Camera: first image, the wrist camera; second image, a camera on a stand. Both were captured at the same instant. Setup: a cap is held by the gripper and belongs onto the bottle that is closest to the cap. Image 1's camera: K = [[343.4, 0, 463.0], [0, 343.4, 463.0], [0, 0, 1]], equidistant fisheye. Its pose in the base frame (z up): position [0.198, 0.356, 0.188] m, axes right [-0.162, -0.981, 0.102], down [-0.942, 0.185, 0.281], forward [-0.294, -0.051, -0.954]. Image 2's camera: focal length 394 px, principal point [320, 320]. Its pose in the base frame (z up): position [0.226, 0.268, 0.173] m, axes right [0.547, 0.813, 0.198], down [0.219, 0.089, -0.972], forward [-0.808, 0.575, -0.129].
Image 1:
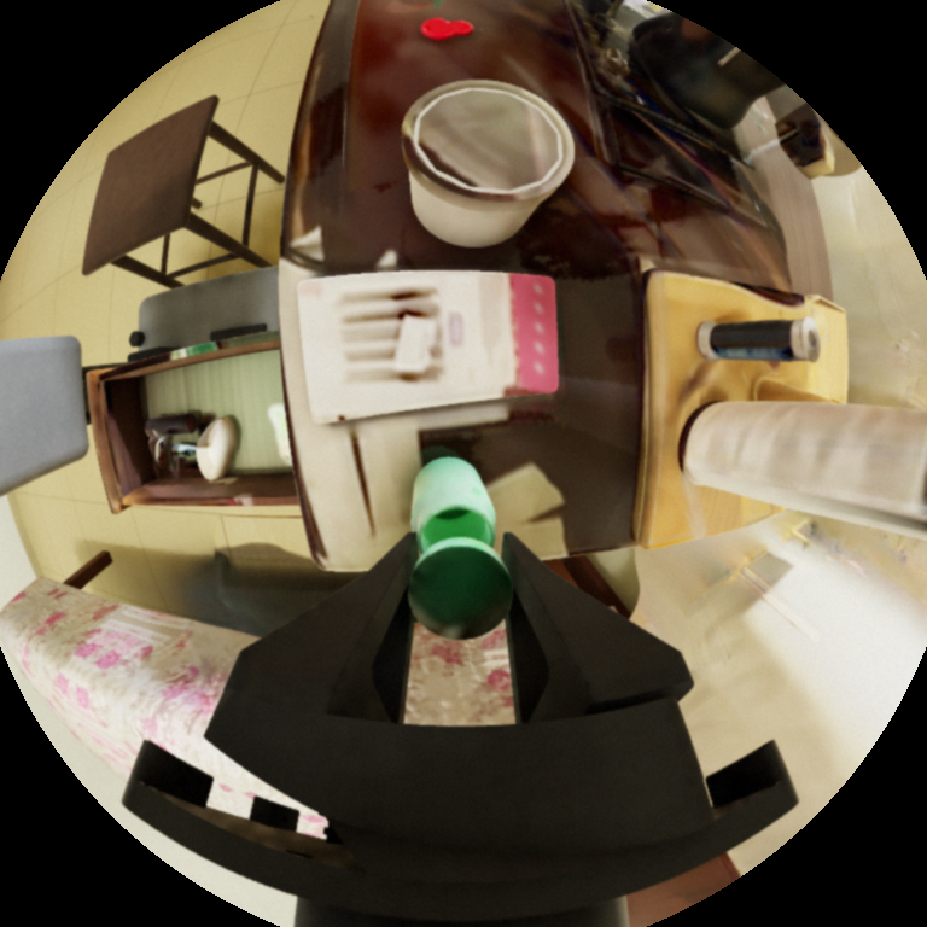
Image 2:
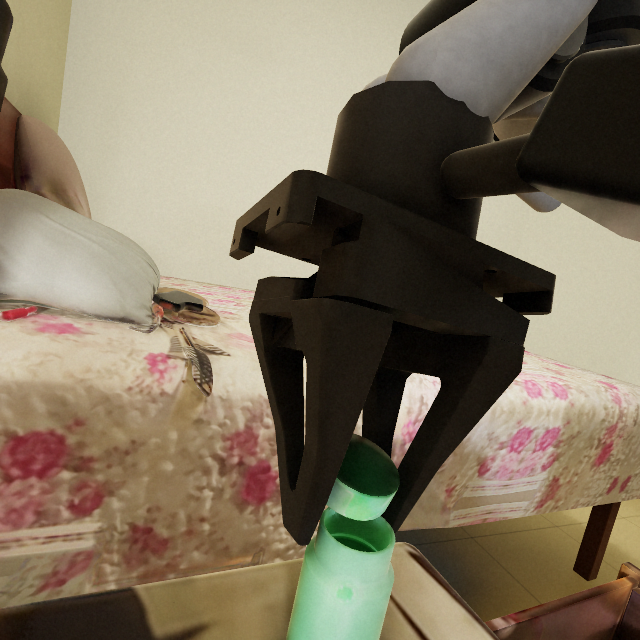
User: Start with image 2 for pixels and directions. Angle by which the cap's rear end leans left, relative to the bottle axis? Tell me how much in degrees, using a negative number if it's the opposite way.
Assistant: -12.9

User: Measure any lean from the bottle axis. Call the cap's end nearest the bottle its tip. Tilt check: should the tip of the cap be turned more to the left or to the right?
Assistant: right

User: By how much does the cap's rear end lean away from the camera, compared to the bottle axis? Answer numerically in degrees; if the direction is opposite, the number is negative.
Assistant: -9.8

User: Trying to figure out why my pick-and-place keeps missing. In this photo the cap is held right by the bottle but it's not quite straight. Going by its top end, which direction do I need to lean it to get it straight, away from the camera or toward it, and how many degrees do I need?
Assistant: Away from the camera, 9.8°

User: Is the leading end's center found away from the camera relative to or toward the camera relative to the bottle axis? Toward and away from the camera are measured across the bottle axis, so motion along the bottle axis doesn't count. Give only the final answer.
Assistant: Away

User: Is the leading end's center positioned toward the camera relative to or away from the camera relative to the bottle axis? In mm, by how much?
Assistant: Away, 8.1 mm

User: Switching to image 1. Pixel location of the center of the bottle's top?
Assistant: [456, 540]

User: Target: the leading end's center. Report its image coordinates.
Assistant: [460, 582]

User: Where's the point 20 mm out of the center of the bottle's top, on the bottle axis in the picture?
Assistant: [463, 577]

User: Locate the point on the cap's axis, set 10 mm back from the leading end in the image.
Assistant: [460, 594]

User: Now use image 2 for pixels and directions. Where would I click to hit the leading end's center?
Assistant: [347, 484]

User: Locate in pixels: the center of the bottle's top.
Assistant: [357, 526]

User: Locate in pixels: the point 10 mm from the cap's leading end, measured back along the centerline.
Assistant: [358, 462]

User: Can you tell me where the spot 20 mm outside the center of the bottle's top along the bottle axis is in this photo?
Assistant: [370, 469]

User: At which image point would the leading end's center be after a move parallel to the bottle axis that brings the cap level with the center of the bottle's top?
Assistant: [342, 506]

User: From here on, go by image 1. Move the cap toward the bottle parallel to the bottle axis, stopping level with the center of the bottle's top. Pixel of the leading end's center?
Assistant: [457, 567]

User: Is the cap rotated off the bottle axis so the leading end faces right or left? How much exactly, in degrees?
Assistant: Right, 2.5°

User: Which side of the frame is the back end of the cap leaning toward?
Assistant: Left
